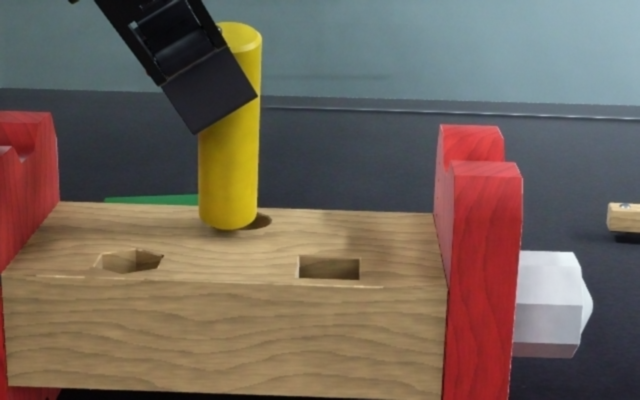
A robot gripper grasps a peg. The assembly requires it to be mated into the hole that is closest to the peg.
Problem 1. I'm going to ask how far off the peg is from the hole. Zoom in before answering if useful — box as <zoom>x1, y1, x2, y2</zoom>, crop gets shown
<zoom>90, 80, 320, 310</zoom>
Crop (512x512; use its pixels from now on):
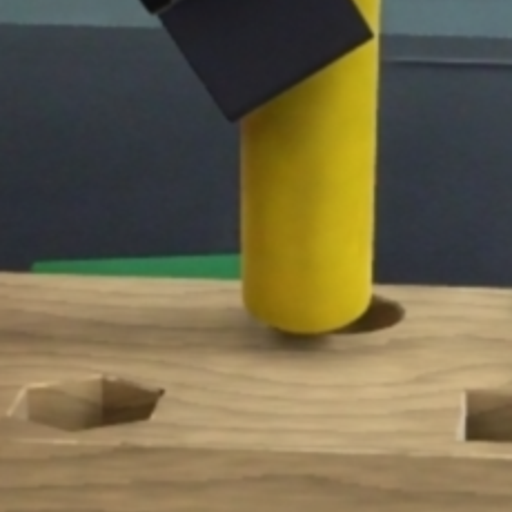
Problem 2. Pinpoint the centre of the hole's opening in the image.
(337, 312)
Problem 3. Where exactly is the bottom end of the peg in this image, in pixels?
(306, 300)
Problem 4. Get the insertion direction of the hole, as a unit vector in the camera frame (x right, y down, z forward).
[-0.02, 0.95, 0.30]
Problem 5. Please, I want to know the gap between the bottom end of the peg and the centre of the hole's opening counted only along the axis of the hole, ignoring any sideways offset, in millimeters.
4.2 mm
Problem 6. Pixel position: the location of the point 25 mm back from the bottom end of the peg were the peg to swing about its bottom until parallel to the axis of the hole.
(306, 100)
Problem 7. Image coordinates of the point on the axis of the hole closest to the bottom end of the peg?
(337, 281)
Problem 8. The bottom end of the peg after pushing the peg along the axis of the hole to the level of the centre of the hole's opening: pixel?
(306, 333)
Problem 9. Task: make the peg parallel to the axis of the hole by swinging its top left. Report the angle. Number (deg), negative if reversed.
+1
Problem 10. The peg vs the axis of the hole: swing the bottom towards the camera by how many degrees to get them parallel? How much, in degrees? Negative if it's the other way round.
+17
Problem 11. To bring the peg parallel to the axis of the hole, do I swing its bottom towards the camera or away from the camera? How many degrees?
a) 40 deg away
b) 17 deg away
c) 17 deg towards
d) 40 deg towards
c
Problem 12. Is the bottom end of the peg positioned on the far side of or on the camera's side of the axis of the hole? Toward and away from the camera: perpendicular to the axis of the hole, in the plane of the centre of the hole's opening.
camera's side
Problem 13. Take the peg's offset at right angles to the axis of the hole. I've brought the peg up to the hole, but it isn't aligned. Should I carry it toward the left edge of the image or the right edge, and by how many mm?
The right edge, 3.8 mm
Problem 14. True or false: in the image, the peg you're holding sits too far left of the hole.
True
